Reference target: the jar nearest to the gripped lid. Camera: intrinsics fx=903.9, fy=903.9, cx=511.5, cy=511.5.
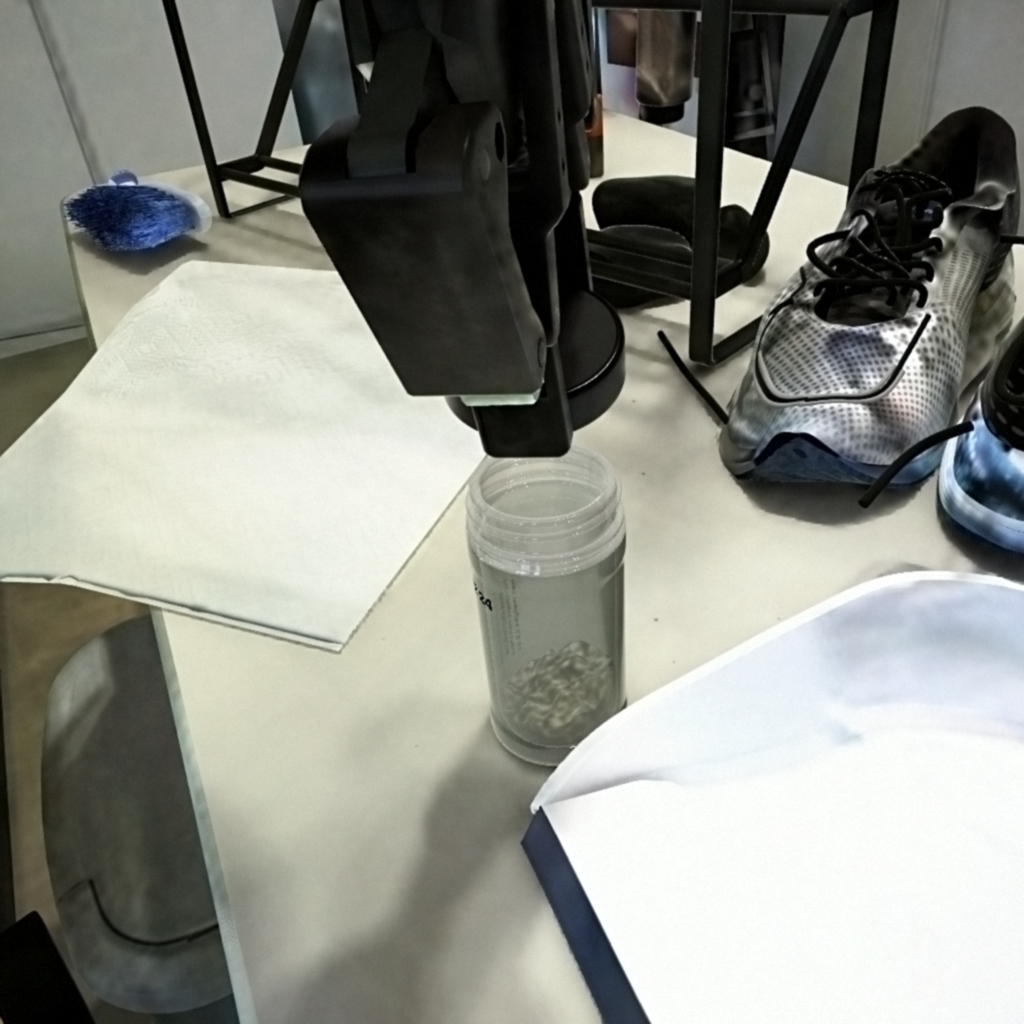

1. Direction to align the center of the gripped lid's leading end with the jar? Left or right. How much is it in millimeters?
0 mm
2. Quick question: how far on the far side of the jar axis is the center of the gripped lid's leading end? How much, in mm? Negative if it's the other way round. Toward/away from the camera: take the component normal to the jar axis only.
4
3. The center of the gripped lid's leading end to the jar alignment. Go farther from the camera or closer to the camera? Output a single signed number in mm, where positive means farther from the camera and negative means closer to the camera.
-4
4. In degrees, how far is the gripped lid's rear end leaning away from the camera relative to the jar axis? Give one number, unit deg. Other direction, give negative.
-15
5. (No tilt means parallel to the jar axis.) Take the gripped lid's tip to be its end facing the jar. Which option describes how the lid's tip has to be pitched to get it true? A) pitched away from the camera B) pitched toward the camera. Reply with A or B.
B
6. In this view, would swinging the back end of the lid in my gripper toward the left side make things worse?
Yes
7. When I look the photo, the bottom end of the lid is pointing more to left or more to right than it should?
right
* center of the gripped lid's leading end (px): (533, 374)
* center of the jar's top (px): (542, 478)
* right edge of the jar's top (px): (616, 472)
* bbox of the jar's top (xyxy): [468, 439, 616, 522]
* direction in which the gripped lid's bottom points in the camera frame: [0.10, 0.62, 0.78]
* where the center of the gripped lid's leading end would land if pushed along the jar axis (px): (540, 471)
